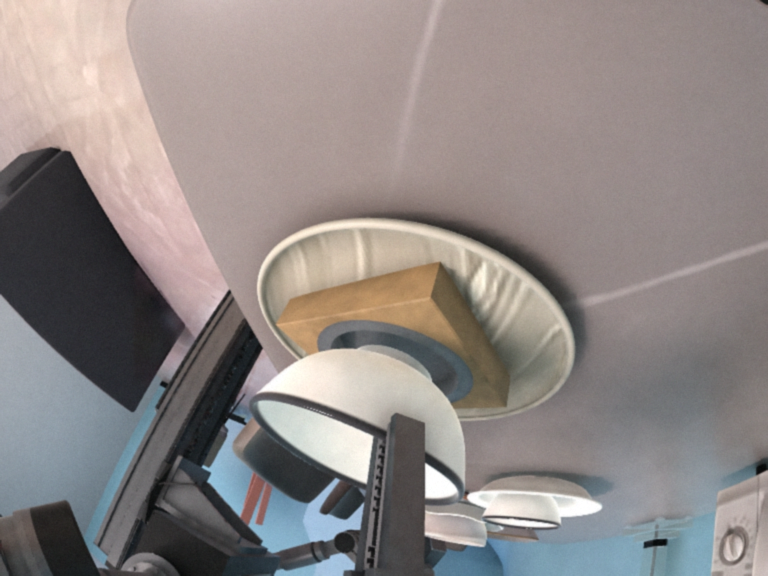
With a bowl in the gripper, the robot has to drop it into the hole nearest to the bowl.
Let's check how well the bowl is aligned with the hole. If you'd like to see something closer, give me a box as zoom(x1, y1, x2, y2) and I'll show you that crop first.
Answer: zoom(220, 250, 510, 540)
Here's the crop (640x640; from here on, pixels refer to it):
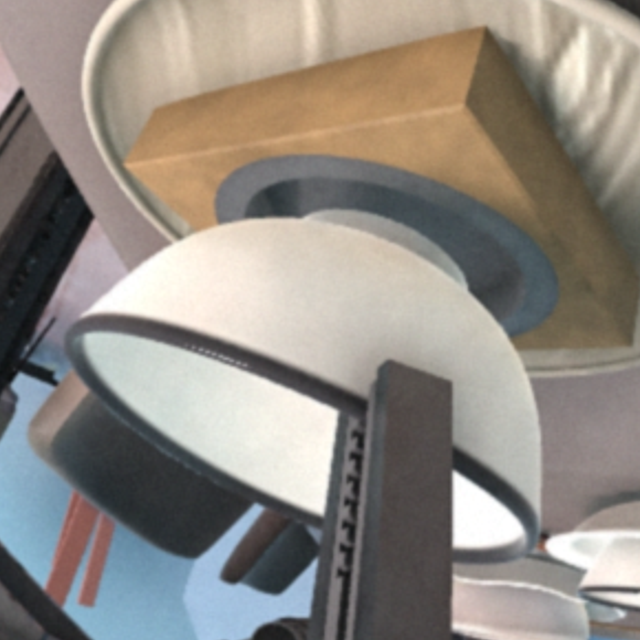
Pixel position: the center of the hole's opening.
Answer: (381, 264)
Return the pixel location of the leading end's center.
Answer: (379, 266)
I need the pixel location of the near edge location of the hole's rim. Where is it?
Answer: (404, 192)
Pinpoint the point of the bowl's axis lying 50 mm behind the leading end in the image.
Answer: (302, 436)
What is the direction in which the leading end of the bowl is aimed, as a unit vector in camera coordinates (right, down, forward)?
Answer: [0.37, -0.67, 0.65]
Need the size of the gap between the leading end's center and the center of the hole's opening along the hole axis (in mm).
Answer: 5.9 mm
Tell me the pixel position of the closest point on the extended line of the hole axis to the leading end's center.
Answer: (375, 283)
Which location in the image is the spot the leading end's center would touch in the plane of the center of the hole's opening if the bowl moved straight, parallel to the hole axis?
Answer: (386, 247)
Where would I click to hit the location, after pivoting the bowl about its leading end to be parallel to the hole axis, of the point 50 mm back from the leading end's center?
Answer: (319, 445)
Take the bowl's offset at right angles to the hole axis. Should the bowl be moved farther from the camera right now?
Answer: Yes
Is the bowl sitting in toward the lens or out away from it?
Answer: in
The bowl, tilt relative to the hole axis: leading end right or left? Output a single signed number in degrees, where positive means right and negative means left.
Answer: +5
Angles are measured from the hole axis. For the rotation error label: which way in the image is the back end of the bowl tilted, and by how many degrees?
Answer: Left, 5°
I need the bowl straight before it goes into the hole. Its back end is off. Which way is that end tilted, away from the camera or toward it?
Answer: Toward the camera.
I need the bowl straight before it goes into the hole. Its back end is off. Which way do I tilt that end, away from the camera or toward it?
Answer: Away from the camera.
